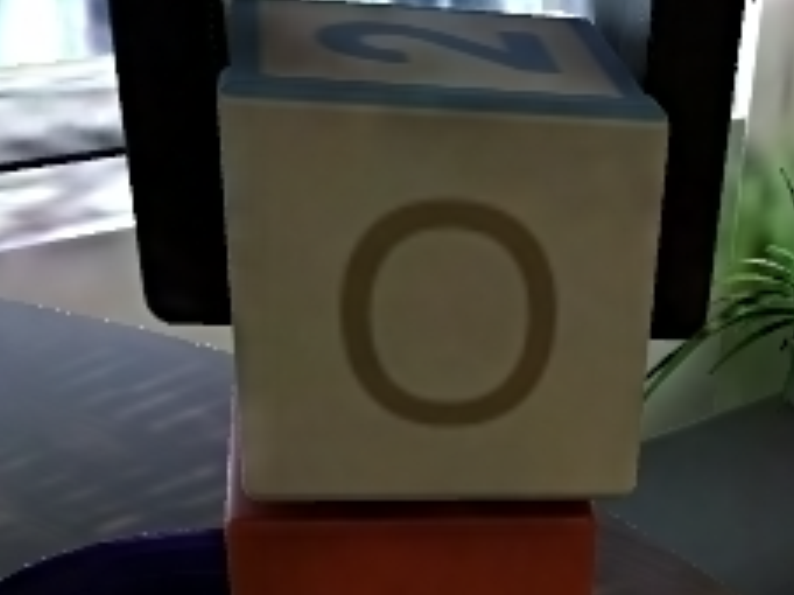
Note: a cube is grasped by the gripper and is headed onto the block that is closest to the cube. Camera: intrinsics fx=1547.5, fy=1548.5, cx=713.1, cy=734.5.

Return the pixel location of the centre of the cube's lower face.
(428, 423)

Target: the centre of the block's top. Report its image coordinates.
(405, 440)

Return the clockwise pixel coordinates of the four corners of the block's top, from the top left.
(231, 371), (551, 374), (602, 518), (222, 523)

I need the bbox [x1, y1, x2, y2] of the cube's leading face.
[243, 352, 637, 507]

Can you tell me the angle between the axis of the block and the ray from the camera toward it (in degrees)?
65 deg

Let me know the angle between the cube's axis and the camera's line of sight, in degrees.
66 deg

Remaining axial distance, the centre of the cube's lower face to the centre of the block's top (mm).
2.0 mm

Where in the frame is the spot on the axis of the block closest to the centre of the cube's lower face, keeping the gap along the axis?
(405, 418)

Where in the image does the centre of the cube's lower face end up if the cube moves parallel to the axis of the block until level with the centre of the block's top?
(428, 445)

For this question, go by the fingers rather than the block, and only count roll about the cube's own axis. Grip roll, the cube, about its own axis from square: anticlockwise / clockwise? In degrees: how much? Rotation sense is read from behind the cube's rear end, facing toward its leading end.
anticlockwise, 1 deg

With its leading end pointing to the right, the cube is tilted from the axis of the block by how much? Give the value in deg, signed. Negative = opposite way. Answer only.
-1

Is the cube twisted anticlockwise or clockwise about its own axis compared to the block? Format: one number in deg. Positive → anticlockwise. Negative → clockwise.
1

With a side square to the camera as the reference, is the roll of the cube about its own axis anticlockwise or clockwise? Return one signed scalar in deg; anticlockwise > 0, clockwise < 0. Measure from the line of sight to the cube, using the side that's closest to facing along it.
5

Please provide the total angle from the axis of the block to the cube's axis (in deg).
1 deg
